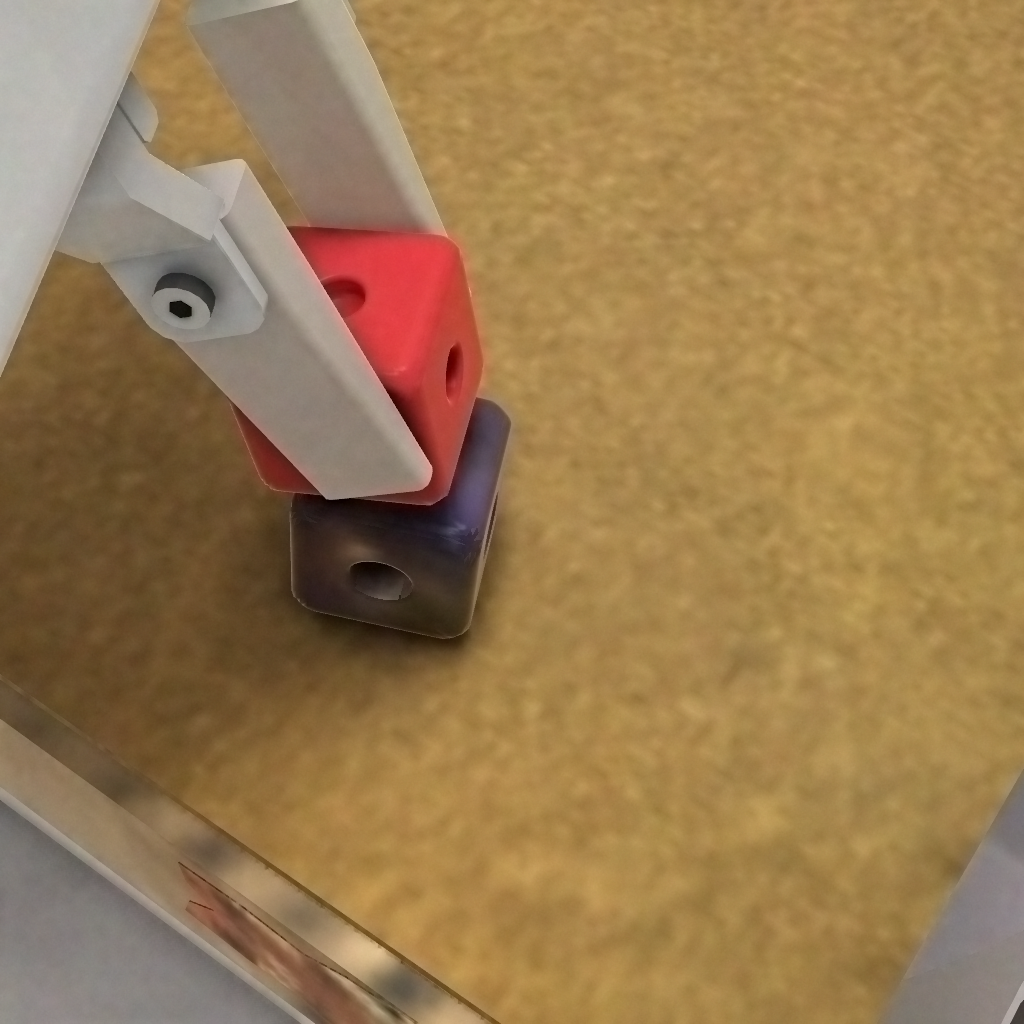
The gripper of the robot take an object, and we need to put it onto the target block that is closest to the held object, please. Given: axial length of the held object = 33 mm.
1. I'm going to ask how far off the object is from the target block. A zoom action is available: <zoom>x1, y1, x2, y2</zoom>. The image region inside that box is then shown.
<zoom>160, 190, 640, 670</zoom>
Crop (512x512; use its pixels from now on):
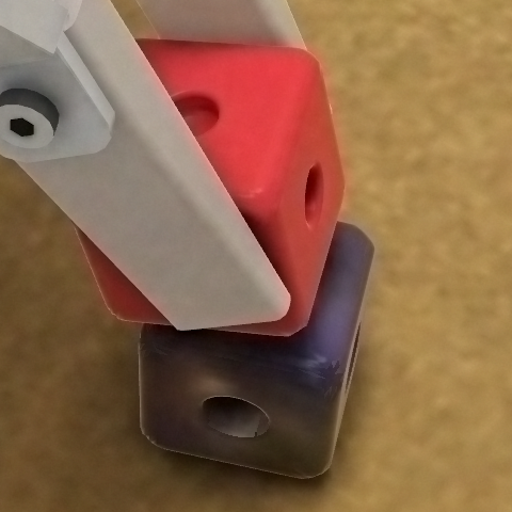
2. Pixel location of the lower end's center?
(231, 254)
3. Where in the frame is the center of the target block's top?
(260, 278)
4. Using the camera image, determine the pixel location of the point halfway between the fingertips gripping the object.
(259, 220)
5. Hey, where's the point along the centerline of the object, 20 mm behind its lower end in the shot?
(207, 173)
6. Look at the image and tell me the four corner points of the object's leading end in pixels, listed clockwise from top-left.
(164, 172), (349, 186), (304, 343), (109, 324)
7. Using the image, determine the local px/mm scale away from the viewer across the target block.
4.8
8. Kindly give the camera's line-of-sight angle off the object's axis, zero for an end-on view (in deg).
41 deg
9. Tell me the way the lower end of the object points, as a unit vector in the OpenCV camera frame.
[0.13, 0.59, 0.80]
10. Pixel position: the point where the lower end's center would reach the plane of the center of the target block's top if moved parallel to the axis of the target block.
(230, 277)
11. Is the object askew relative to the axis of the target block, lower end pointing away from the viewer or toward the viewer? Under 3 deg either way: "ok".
ok
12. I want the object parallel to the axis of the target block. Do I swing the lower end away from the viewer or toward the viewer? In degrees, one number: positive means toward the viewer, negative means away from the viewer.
-1
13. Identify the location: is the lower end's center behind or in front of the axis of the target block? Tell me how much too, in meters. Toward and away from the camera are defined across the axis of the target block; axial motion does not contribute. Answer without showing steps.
in front, 0.0002 m
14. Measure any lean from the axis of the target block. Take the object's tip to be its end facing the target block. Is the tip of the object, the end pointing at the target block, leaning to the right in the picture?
Yes
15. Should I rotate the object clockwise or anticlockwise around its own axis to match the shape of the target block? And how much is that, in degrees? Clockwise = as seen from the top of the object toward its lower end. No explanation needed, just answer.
anticlockwise, 1 deg
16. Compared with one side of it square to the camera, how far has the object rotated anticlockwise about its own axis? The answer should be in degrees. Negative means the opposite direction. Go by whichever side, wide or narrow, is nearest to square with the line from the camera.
-28
